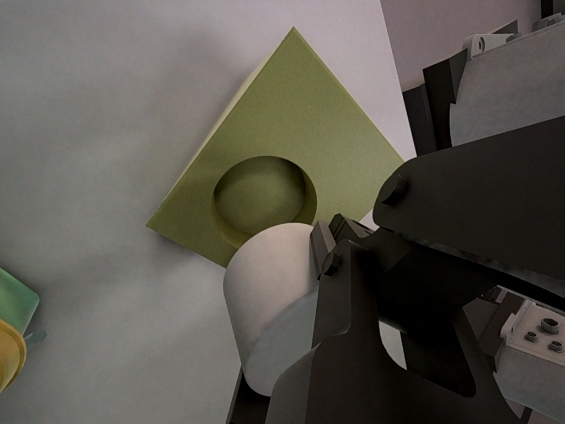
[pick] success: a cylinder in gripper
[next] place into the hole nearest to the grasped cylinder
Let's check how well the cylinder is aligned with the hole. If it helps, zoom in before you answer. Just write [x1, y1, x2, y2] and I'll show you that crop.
[160, 120, 420, 380]
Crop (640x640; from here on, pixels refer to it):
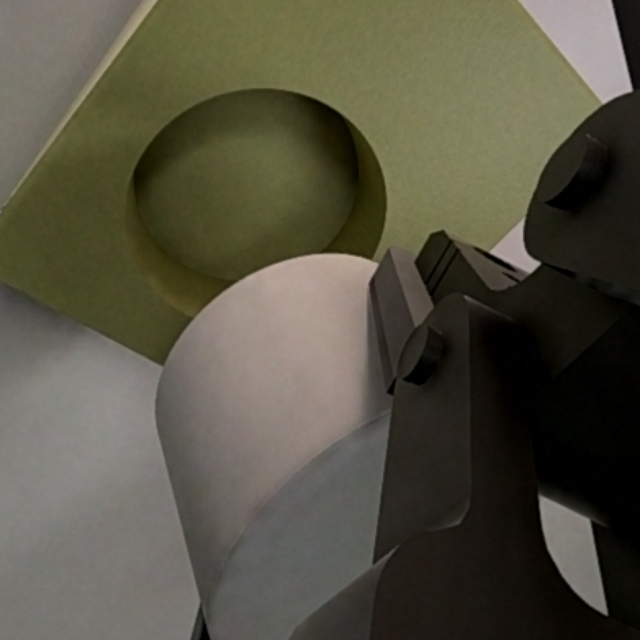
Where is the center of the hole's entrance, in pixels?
(261, 220)
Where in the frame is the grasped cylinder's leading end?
(297, 376)
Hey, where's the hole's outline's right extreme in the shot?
(385, 185)
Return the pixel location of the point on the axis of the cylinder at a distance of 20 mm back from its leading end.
(345, 455)
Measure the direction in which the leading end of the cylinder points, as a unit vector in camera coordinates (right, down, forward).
[-0.39, -0.42, 0.82]
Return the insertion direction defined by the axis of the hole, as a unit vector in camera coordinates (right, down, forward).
[-0.19, -0.42, 0.89]
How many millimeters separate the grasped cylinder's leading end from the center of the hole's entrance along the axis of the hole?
23.0 mm
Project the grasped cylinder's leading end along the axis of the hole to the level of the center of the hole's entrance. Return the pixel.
(279, 310)
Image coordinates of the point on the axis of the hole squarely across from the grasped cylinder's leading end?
(277, 275)
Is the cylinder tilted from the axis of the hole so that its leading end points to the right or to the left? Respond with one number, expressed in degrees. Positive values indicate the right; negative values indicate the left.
-12
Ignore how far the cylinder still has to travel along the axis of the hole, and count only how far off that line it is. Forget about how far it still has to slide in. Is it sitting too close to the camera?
No
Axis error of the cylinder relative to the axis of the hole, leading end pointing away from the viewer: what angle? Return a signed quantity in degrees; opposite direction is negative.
-4
